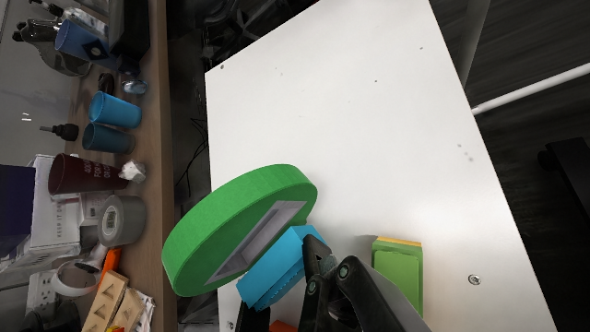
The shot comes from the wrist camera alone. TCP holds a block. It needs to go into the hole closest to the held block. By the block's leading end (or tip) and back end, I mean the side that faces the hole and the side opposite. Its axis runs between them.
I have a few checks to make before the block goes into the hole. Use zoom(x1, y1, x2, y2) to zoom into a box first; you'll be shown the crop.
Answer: zoom(170, 140, 340, 310)
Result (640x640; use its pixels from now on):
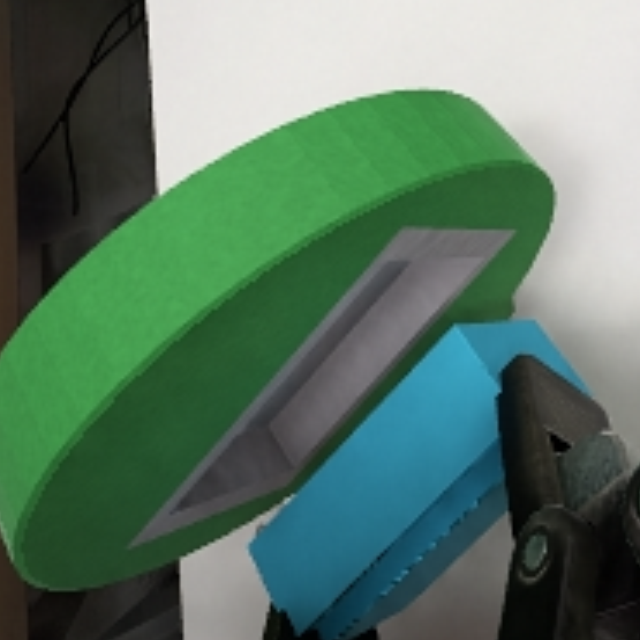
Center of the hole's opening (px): (334, 379)
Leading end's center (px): (395, 428)
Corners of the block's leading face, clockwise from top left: (454, 324), (535, 319), (350, 509), (245, 546)
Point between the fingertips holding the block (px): (429, 483)
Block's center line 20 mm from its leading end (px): (451, 519)
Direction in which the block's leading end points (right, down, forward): [-0.57, -0.65, 0.51]
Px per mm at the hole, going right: 5.2
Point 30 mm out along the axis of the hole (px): (421, 509)
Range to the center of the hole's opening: 17.6 cm
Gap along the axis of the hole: 14.3 mm
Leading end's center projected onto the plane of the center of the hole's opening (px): (356, 371)
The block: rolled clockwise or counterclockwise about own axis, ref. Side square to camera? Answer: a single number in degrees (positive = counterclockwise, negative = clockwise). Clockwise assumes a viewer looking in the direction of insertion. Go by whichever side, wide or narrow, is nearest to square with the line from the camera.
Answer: 34
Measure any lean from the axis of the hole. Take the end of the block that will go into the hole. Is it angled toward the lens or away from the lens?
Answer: Away from the lens
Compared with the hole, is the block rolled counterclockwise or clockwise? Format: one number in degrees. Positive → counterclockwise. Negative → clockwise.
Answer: 0
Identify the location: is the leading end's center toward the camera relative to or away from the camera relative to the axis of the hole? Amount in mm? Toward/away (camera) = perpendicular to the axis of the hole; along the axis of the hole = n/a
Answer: Hard to tell from this view: somewhere between 3.0 mm toward and 7.0 mm away. I'd look again from closer, or from another side.
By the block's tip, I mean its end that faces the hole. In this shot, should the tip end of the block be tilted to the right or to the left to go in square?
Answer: It should be tilted to the left.
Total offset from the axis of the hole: 6.6 mm
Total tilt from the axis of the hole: 4°
